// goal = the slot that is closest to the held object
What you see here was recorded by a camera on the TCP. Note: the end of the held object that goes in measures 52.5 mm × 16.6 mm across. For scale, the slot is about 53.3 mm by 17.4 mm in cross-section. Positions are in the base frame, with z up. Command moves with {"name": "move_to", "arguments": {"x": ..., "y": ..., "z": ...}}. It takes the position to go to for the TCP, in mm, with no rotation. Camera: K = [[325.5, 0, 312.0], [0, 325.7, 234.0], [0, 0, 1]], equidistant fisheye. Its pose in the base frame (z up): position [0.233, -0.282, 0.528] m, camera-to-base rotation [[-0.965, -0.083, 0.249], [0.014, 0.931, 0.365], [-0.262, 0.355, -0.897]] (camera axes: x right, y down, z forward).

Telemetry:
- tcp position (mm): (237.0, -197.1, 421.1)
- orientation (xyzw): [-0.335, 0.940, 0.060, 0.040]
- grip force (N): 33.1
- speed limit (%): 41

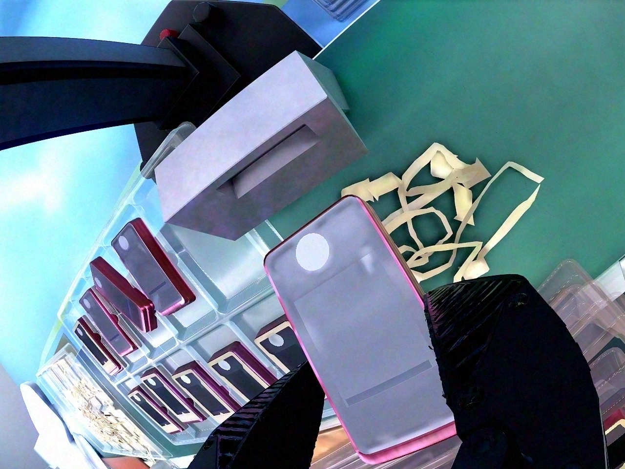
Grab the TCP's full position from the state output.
(237.0, -197.1, 421.1)
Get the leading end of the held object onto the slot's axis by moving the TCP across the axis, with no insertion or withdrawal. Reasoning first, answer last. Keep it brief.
Now at (237.0, -197.1, 421.1)
Move by (5.3, -2.1, 8.0)
x: 237.0 + 5.3 = 242.3
y: -197.1 - 2.1 = -199.2
z: 421.1 + 8.0 = 429.1
Answer: {"name": "move_to", "arguments": {"x": 242.3, "y": -199.2, "z": 429.1}}
